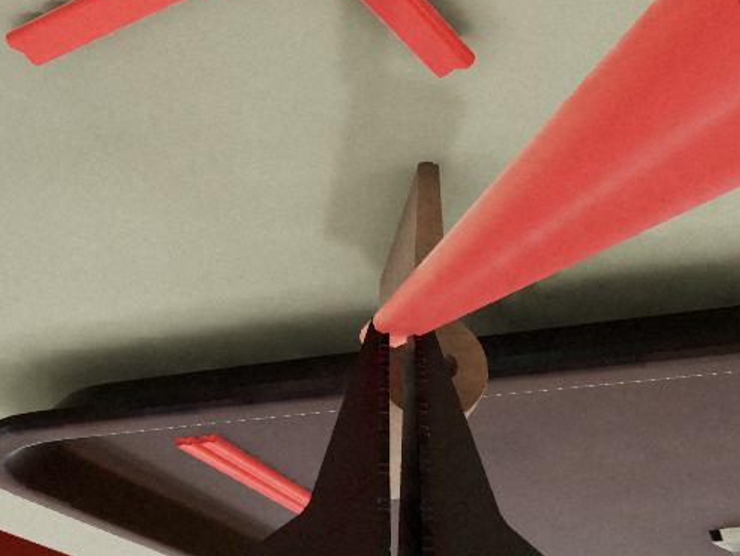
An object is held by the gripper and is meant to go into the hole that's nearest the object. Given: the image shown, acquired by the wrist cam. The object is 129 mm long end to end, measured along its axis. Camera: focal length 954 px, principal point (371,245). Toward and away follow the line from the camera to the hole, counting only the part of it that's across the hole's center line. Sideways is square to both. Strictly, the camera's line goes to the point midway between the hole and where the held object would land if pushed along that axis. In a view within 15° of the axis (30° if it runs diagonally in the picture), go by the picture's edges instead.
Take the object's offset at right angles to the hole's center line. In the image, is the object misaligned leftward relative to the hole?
Yes
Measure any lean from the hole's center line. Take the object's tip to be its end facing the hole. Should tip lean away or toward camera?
toward
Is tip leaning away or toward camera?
away
